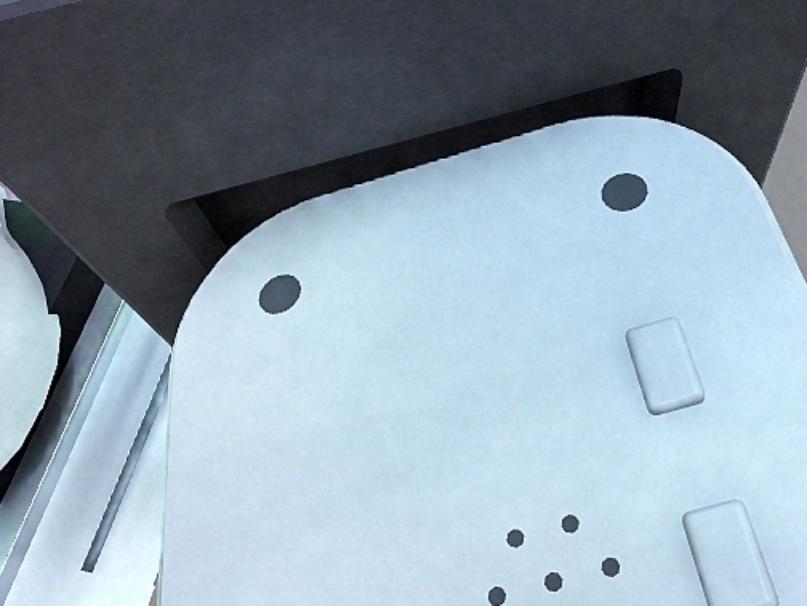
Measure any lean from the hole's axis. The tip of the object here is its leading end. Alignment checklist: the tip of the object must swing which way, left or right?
left
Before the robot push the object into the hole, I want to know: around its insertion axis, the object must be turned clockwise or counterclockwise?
Clockwise
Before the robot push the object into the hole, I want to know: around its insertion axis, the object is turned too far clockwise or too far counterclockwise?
Too far counterclockwise
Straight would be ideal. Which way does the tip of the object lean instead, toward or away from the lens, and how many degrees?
Away from the lens, 6°
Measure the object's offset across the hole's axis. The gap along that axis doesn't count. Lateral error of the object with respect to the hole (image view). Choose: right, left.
Right
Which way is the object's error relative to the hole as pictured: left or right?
Right
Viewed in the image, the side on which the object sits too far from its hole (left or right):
Right
